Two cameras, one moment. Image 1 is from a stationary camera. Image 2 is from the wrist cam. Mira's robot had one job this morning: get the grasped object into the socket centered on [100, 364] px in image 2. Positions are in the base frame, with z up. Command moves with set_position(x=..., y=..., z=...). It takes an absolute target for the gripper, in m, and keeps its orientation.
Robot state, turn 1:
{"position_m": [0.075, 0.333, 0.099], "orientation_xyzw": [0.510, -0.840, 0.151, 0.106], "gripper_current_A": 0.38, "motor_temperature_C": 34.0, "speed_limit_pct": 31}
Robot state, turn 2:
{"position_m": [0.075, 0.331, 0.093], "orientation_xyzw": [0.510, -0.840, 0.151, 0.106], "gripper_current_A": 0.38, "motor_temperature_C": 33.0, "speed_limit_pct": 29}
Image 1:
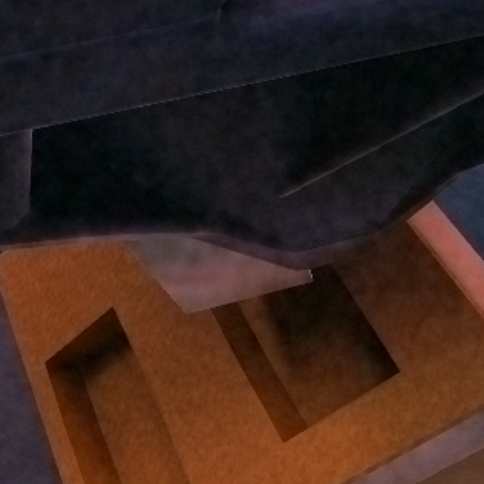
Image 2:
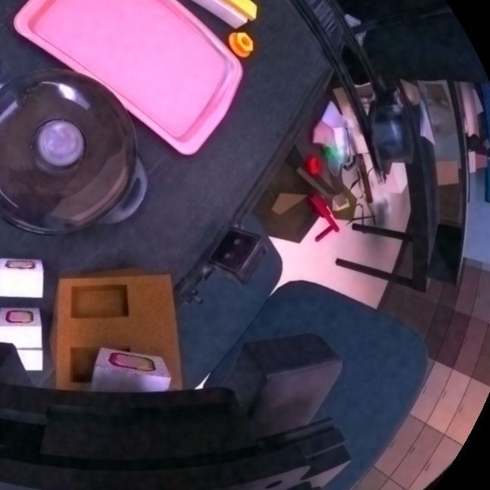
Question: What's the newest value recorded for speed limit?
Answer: 29%

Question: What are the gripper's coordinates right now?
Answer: [0.075, 0.331, 0.093]

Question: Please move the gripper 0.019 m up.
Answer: set_position(x=0.075, y=0.331, z=0.112)
